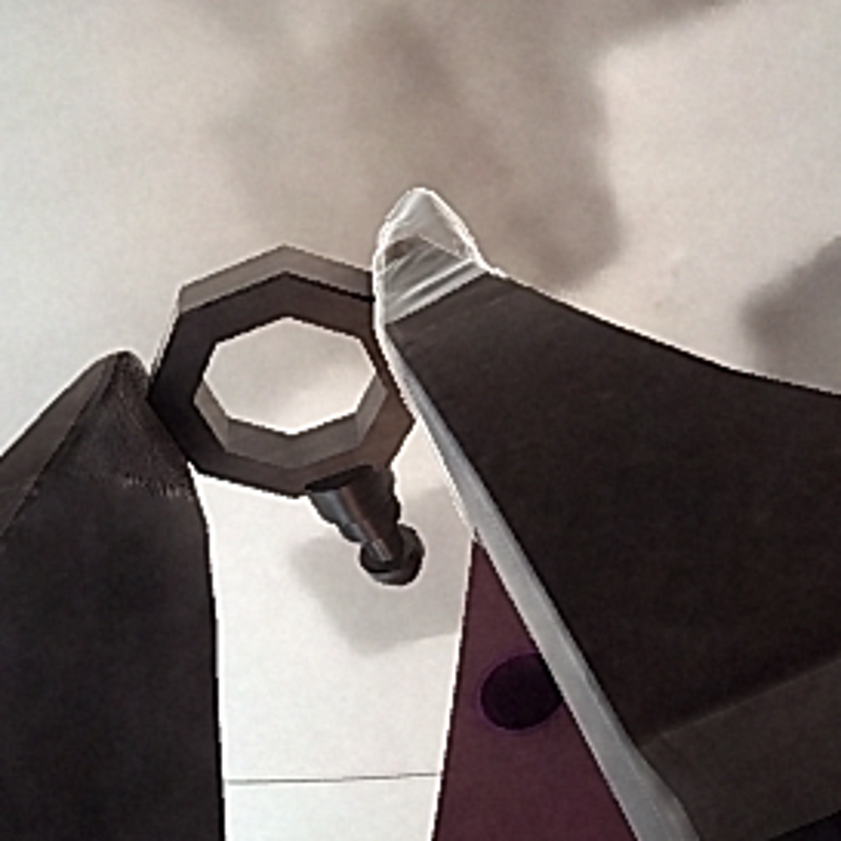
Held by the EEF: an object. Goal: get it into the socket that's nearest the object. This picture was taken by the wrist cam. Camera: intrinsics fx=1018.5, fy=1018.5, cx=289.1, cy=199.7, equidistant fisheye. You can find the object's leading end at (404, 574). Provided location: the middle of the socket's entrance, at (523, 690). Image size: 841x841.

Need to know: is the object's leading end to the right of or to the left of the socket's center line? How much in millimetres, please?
4.3 mm left

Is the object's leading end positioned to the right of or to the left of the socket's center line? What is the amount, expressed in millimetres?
4.3 mm left

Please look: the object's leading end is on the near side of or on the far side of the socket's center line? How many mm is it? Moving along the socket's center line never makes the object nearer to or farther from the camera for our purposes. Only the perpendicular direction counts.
0.2 mm to the near side
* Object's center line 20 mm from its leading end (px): (319, 432)
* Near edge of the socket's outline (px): (542, 721)
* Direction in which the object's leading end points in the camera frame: [0.41, 0.81, 0.42]
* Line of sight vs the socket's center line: 34.6°
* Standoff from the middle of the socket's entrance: 27.5 mm
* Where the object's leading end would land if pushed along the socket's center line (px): (491, 711)
